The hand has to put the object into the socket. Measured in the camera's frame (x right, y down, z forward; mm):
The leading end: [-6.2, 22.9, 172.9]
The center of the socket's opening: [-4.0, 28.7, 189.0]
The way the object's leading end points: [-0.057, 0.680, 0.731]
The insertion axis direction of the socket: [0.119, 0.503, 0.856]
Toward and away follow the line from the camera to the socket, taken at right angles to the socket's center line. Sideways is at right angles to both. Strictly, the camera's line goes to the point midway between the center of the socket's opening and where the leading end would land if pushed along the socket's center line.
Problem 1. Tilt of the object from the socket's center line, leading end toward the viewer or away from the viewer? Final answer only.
toward

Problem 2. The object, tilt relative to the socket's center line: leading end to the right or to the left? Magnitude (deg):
13.7° left

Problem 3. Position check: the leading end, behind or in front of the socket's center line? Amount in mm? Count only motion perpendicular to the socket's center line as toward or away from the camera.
3 mm in front

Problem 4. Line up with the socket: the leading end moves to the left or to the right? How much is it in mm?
1 mm right
